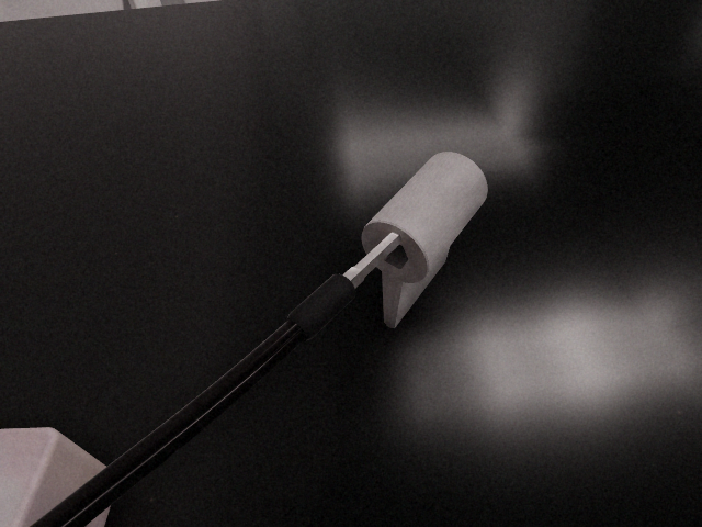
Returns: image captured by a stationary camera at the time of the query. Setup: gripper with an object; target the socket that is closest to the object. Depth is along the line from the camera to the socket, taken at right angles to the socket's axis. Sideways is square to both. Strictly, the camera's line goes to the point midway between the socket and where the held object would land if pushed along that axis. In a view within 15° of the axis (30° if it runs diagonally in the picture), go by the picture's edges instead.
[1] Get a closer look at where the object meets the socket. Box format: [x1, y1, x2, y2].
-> [280, 180, 470, 370]
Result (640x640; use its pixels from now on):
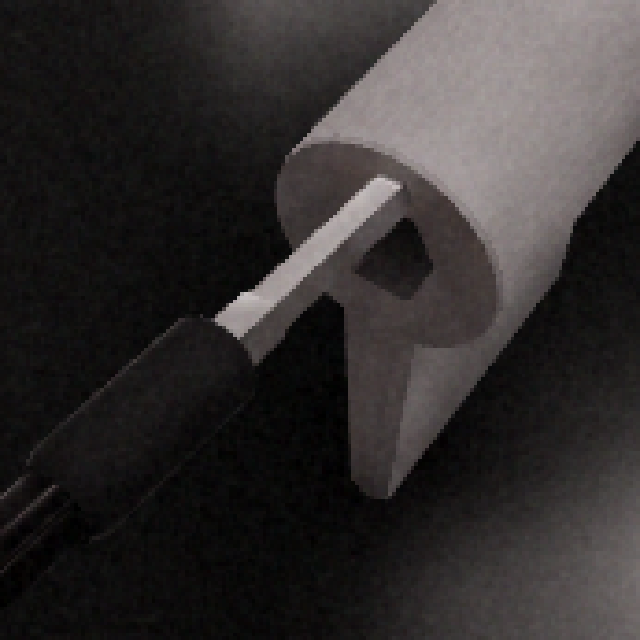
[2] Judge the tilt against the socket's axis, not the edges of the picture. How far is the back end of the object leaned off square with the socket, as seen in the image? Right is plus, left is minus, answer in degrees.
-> -5°
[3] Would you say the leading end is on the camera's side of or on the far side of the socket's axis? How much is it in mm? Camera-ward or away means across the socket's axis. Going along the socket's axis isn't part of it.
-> Camera's side, 7 mm
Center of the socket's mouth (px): (382, 248)
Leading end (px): (397, 190)
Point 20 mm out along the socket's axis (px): (230, 423)
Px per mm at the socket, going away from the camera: 7.5
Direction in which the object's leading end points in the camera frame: [0.64, -0.56, 0.52]
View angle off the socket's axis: 55°
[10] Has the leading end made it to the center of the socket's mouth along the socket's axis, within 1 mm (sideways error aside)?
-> Yes
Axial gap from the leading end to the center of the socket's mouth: 0 mm
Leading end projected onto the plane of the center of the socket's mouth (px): (400, 186)
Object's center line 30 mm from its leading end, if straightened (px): (144, 473)
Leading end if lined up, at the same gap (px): (379, 252)
